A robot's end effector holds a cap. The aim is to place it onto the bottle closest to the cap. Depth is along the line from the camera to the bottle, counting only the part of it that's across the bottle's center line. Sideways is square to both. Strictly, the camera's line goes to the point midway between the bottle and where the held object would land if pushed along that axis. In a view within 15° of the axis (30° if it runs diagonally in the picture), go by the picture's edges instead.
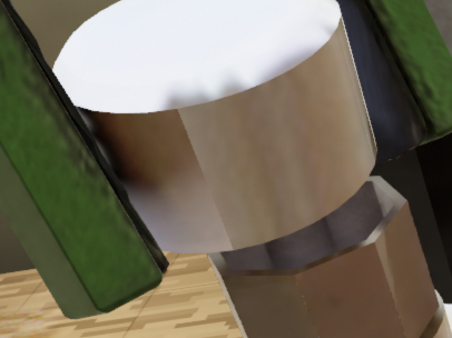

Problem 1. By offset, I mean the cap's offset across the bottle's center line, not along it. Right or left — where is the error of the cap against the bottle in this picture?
Left
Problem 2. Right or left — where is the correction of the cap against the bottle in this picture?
Right
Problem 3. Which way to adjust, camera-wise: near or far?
Far.
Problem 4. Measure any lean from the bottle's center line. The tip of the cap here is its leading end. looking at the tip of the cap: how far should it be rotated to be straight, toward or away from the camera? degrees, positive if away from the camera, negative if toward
-8°
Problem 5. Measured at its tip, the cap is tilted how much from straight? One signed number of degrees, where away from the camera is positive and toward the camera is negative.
+8°
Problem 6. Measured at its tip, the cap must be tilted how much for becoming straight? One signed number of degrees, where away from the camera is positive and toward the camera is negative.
-8°
